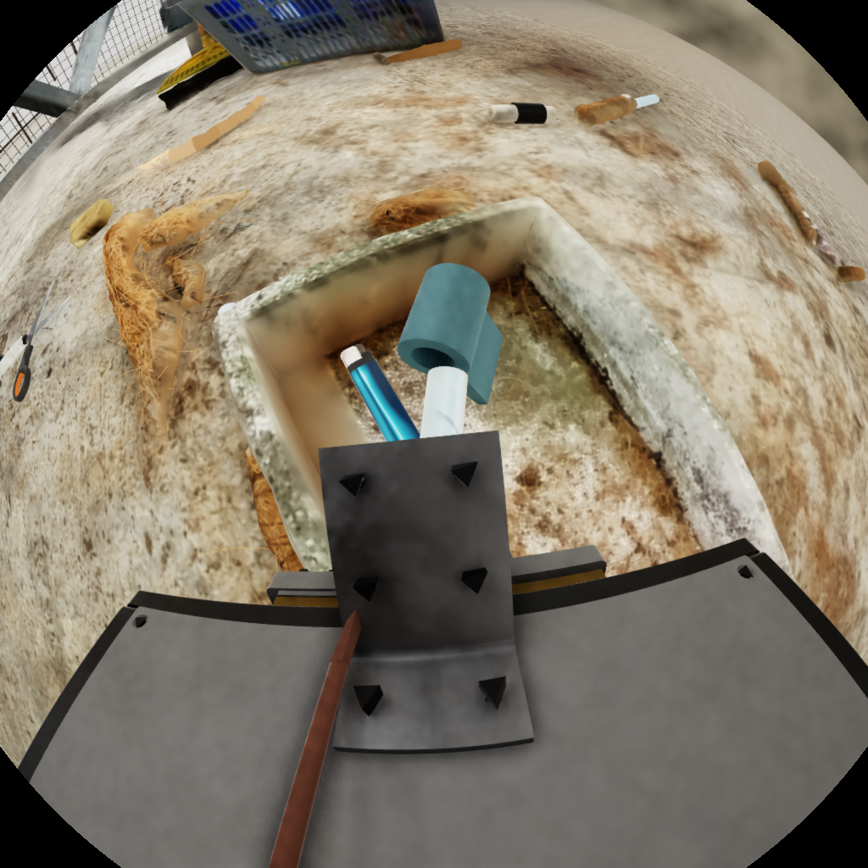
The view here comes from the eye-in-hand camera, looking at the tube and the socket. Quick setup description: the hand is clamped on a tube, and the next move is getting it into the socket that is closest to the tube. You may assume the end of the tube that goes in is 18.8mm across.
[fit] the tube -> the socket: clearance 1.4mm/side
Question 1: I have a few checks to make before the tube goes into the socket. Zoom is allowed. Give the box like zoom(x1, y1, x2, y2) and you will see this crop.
zoom(380, 330, 520, 470)
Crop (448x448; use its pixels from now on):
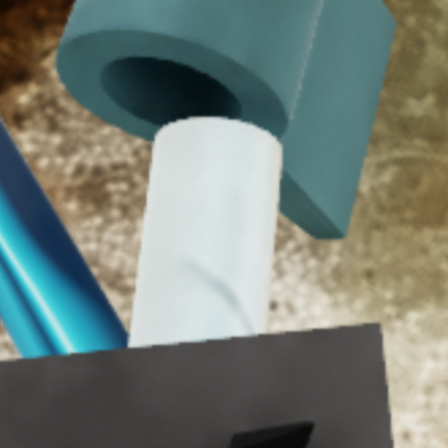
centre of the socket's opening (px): [170, 96]
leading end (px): [218, 144]
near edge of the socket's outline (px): [179, 62]
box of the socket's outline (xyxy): [99, 56, 242, 133]
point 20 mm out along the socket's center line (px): [131, 217]
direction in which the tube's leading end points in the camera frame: [0.11, -0.96, 0.26]
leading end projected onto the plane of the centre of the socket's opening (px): [225, 121]
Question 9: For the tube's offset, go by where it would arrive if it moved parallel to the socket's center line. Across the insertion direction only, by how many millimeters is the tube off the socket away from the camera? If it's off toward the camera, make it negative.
+2 mm
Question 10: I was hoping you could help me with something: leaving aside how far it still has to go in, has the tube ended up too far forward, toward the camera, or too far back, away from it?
back
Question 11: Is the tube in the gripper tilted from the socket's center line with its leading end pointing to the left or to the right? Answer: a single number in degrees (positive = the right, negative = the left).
-10
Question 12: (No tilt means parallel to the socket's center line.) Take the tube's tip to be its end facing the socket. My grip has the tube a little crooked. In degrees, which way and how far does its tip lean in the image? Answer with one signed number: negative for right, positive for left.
10°
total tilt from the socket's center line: 10°
